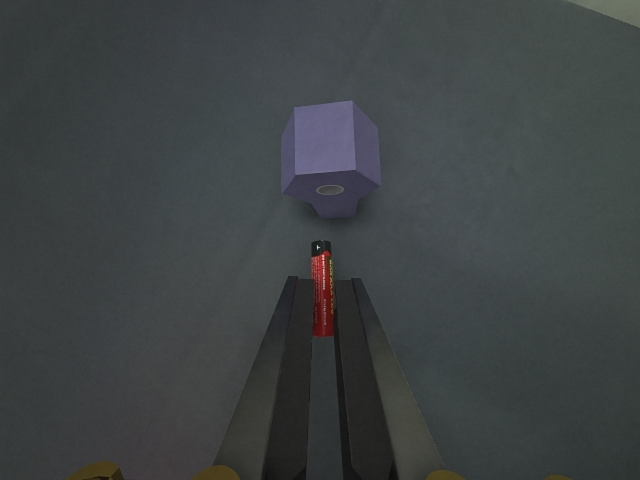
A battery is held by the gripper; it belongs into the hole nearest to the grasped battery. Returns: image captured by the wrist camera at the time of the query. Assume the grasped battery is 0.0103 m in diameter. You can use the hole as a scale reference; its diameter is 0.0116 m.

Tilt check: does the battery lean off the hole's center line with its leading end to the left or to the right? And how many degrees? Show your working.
Leading end at (321, 240)
30 mm back along its center line: (322, 302)
If it were straight, that would be at (322, 302)
The difference has a component of 0.0 px to the right
At about 2.11 px/mm, that's 0.0 / 2.11 = 0.0 mm
Its tail end leans asin(0.0 / 30) = 0° that way
Answer: 0°

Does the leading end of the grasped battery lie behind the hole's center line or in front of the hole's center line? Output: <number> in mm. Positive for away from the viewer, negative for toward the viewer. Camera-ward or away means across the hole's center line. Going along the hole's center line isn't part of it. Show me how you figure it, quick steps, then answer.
Leading end at (321, 240), hole at (330, 190)
Gap along the axis ≈ 23.7 mm
Pushed straight in, it lands at (319, 194)
Its miss has a component of 4.2 px away from the viewer
Scale that way ≈ 0.68 px/mm
Offset = 4.2 / 0.68 = 6.2 mm
Answer: +6.2

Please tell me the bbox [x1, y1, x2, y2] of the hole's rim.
[318, 185, 342, 194]

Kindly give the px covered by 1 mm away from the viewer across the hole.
0.7

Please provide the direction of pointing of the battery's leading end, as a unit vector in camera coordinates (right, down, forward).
[-0.02, -0.97, 0.24]

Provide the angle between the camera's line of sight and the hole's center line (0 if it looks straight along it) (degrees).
70

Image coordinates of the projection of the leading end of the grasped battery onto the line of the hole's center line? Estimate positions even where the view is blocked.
(331, 238)

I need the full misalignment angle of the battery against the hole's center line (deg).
5
